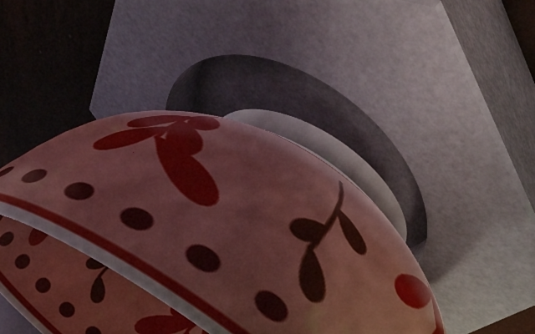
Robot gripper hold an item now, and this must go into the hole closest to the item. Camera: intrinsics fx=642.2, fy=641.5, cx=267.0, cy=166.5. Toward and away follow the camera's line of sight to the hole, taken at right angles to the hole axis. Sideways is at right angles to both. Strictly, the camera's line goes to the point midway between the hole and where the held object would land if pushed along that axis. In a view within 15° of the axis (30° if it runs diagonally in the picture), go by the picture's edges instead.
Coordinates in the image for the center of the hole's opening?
(284, 185)
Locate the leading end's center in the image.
(303, 193)
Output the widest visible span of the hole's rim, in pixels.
302 px
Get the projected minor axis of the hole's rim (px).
180 px
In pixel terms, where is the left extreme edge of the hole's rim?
(168, 93)
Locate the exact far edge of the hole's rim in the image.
(240, 243)
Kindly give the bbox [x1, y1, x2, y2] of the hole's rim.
[165, 54, 426, 290]
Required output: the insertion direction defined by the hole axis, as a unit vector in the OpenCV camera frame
[0.53, -0.61, 0.59]
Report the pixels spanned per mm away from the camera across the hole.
2.2
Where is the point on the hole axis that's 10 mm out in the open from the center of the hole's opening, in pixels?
(264, 209)
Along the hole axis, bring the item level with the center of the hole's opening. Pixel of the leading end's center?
(312, 181)
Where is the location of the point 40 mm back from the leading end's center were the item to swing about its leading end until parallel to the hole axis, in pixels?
(210, 313)
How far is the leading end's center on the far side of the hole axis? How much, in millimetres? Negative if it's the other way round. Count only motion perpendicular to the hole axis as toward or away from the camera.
-9
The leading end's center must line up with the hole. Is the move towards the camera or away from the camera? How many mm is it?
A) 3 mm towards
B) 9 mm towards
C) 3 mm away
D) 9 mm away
D
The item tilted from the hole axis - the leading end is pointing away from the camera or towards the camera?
towards
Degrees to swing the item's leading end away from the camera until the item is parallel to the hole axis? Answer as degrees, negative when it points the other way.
6
